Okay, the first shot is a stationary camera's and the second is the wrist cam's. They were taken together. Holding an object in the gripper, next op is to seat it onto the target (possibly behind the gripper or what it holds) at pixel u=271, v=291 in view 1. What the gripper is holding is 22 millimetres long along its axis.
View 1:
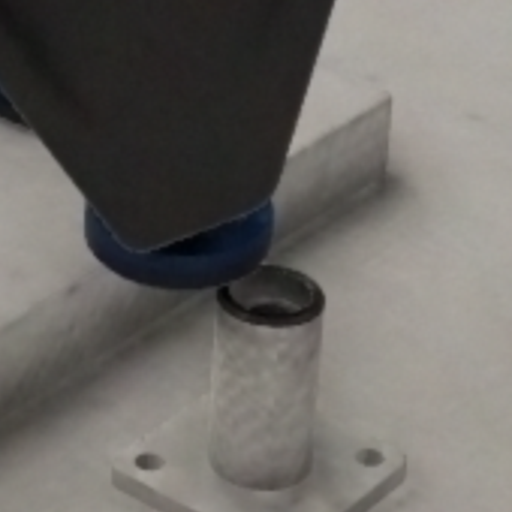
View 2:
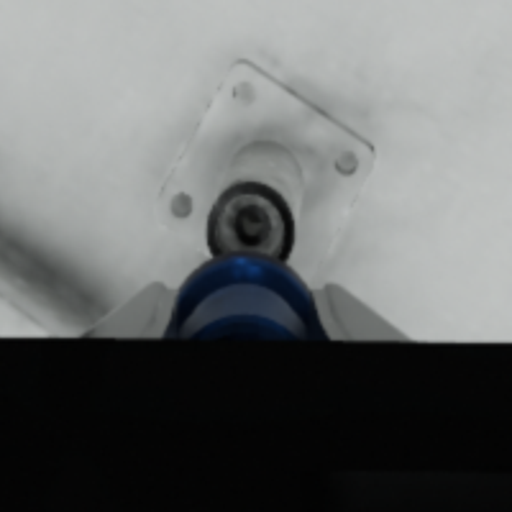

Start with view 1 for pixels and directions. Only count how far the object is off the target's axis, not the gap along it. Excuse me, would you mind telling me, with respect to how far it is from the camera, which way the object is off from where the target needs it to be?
Too far from the camera

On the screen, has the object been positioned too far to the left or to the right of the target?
It has been positioned too far to the left.

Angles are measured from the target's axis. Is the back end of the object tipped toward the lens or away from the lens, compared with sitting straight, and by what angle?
Toward the lens, 5°

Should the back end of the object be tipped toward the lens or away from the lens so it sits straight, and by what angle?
Away from the lens, 5°
